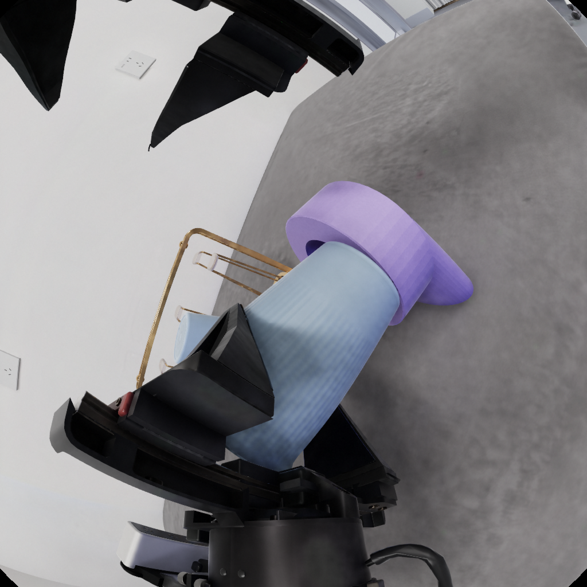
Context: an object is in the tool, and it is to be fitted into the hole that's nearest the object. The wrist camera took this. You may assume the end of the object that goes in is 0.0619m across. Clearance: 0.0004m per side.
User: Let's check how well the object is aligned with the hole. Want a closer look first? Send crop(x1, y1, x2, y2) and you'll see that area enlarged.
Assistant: crop(210, 190, 520, 500)
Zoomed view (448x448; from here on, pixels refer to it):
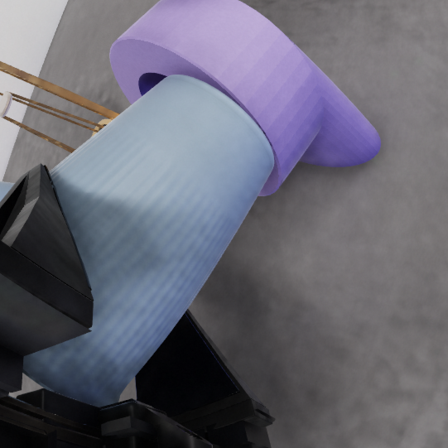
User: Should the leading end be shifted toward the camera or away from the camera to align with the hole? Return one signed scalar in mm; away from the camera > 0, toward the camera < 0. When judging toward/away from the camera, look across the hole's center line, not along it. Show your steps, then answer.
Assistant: Leading end at (217, 125), hole at (188, 123)
Gap along the axis ≈ 1.3 mm
Pushed straight in, it lands at (219, 123)
Its miss has a component of 20.6 px toward the camera
Scale that way ≈ 0.85 px/mm
Offset = 20.6 / 0.85 = 24.2 mm
=> +24.2
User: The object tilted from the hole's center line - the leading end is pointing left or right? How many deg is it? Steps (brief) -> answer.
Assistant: Leading end at (217, 125)
50 mm back along its center line: (136, 219)
If it were straight, that would be at (135, 218)
The difference has a component of 1.6 px right
At about 2.63 px/mm, that's 1.6 / 2.63 = 0.6 mm
Its tail end leans asin(0.6 / 50) = 1° that way, so its leading end points left
=> 1° left
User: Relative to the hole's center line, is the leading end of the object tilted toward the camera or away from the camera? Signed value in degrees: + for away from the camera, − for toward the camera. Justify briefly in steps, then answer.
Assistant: If it were straight, the object would be seen about 67° from end-on
It's seen about 68° from end-on
Its tail end leans 68 - 67 = 1° away from the camera, so its leading end points toward the camera
=> -1
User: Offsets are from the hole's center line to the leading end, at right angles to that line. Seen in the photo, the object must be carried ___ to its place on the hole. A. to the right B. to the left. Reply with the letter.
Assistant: B
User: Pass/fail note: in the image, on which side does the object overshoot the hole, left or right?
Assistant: Right
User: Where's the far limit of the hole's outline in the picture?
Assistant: (176, 139)
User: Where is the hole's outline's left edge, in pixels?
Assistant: (138, 79)
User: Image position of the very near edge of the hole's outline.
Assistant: (205, 101)
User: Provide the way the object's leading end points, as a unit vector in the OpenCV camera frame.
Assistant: [0.67, -0.73, 0.17]
